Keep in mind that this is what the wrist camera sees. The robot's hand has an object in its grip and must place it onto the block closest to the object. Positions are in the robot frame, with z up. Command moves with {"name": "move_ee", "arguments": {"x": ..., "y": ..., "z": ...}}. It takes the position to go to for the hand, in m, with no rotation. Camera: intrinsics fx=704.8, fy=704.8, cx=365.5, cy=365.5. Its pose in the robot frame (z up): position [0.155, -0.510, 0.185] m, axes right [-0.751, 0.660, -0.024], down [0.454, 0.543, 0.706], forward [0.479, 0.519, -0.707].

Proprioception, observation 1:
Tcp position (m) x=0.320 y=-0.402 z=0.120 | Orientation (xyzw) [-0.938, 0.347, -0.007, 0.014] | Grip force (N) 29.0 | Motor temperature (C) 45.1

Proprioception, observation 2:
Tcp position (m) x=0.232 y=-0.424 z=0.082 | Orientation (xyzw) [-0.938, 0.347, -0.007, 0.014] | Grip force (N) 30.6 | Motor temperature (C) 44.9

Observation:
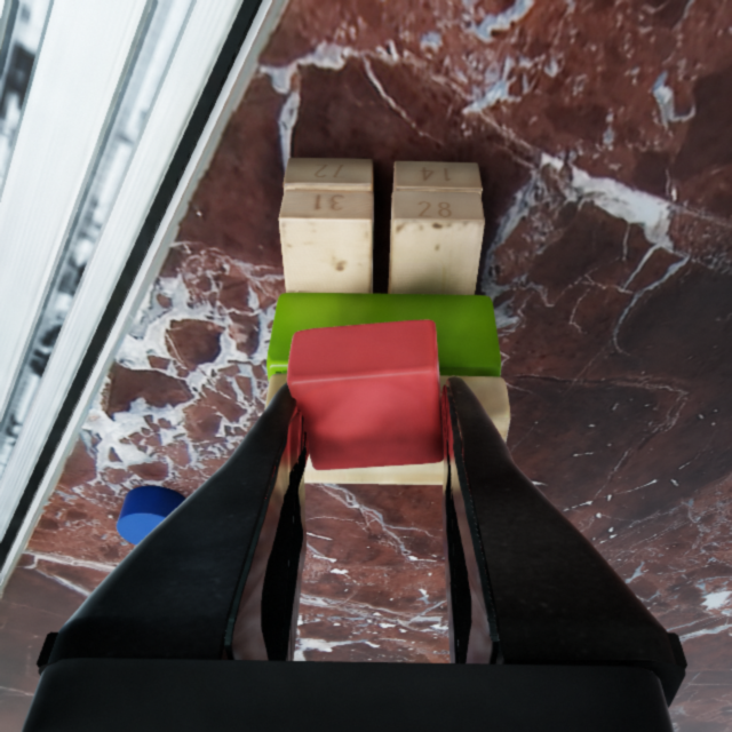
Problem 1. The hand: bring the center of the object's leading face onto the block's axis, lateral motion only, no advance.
{"name": "move_ee", "arguments": {"x": 0.249, "y": -0.399, "z": 0.082}}
